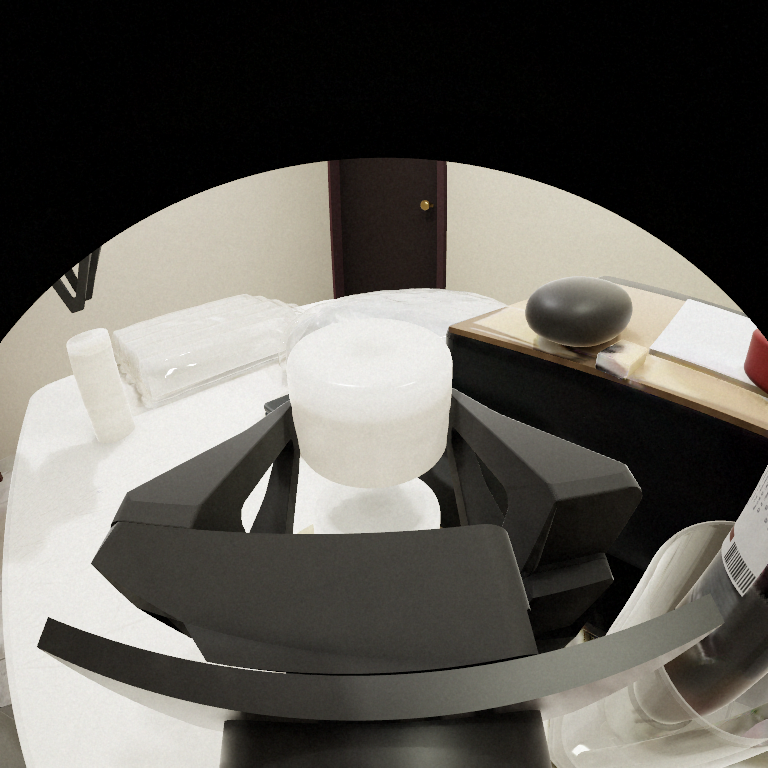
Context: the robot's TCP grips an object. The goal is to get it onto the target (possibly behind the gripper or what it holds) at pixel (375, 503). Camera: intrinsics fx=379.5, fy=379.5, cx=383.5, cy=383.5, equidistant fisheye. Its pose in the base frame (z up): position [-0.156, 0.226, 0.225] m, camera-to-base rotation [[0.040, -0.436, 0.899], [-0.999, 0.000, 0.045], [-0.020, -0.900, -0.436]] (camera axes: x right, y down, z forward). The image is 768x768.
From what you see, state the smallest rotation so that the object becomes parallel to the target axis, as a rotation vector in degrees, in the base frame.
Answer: [0, 7, 0]

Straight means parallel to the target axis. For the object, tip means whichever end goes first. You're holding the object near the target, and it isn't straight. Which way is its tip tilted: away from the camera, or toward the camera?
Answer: away

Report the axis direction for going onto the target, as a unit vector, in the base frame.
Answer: [0.00, 0.00, -1.00]

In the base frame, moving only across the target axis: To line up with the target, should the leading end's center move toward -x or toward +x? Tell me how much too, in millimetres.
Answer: 3 mm -x

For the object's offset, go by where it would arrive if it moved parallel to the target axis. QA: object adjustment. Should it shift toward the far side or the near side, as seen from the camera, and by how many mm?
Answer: Near side, 3 mm

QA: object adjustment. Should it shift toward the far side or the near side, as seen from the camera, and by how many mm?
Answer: Near side, 3 mm
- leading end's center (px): (372, 433)
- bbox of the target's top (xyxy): [315, 466, 436, 549]
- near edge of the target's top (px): (378, 550)
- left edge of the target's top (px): (314, 505)
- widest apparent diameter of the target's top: 122 px
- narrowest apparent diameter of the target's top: 83 px
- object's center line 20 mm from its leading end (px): (370, 386)
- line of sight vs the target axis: 46°
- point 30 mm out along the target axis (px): (373, 443)
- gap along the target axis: 33 mm
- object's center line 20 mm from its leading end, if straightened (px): (370, 383)
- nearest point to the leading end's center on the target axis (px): (373, 437)
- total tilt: 7°
